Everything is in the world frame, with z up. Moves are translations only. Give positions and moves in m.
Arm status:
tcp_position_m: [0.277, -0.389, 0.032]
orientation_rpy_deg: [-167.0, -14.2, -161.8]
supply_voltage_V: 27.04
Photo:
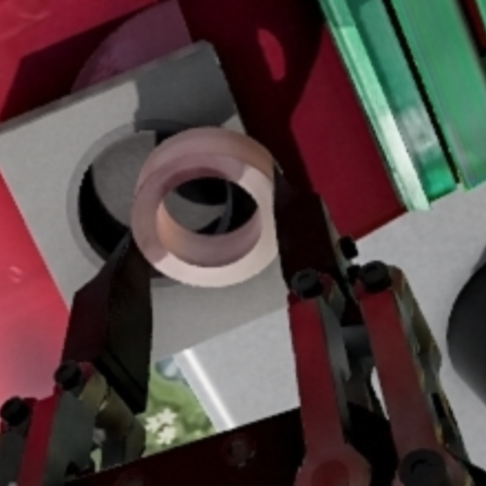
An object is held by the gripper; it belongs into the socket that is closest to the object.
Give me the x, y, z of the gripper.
[0.277, -0.389, 0.032]
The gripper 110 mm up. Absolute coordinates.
[0.277, -0.389, 0.142]
